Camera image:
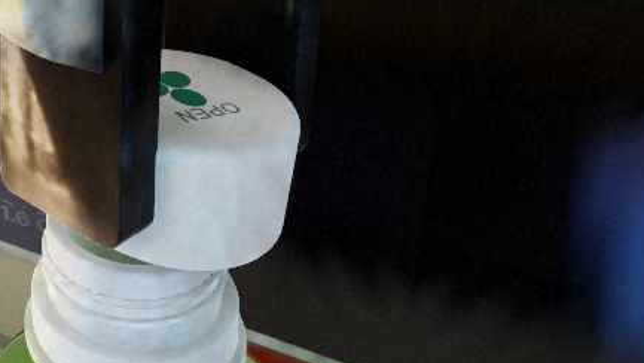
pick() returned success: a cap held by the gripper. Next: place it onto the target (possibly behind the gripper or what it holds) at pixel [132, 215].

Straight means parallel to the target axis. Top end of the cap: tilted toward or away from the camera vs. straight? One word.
away

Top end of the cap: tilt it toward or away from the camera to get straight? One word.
toward

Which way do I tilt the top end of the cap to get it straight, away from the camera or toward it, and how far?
Toward the camera, 2 degrees

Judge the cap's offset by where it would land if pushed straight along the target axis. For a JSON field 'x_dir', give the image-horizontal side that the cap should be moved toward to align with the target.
left

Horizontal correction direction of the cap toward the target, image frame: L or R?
L

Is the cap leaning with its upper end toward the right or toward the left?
Its upper end is leaning toward the right.

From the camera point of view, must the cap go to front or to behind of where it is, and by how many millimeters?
To behind, 1.5 mm

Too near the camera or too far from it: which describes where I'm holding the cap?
Too near the camera.
